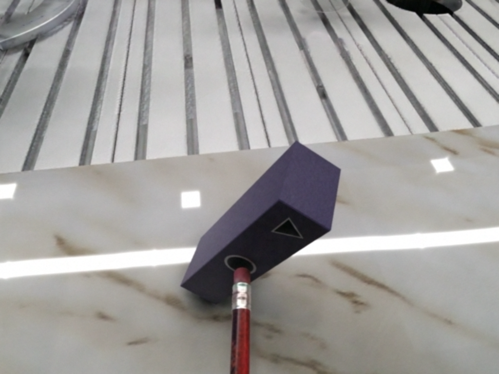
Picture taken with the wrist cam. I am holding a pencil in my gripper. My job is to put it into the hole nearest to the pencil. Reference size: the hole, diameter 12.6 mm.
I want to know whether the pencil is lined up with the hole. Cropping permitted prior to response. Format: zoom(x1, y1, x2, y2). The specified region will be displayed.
zoom(180, 220, 300, 340)
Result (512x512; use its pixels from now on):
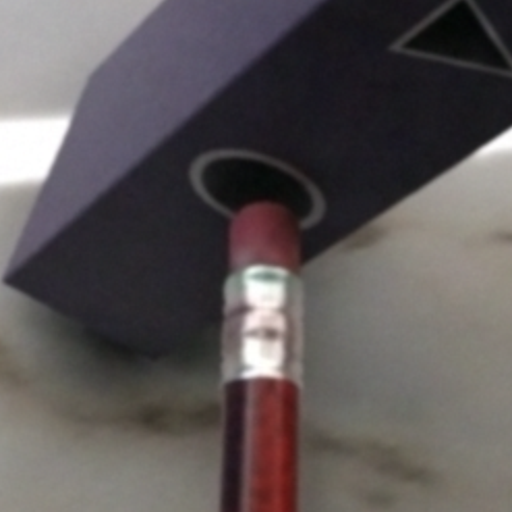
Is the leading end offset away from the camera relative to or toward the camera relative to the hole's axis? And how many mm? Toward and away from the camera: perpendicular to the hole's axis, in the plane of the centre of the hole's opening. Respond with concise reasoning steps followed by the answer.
Leading end at (265, 216), hole at (256, 191)
Gap along the axis ≈ 3.8 mm
Pushed straight in, it lands at (275, 186)
Its miss has a component of 11.0 px toward the camera
Scale that way ≈ 4.71 px/mm
Offset = 11.0 / 4.71 = 2.3 mm
So: toward, 2.3 mm
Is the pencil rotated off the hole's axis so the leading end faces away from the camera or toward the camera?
away
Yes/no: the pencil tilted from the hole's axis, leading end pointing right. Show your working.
Leading end at (265, 216)
20 mm back along its center line: (261, 399)
If it were straight, that would be at (209, 392)
The difference has a component of 51.6 px right
At about 10.33 px/mm, that's 51.6 / 10.33 = 5.0 mm
Its back end leans asin(5.0 / 20) = 14° that way, so its leading end points left
So: no
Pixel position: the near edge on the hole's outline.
(266, 162)
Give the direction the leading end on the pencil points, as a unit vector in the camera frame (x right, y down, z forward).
[0.01, -0.74, 0.67]
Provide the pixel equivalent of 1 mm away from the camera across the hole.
4.7
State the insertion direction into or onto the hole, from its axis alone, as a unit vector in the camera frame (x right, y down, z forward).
[0.26, -0.71, 0.65]
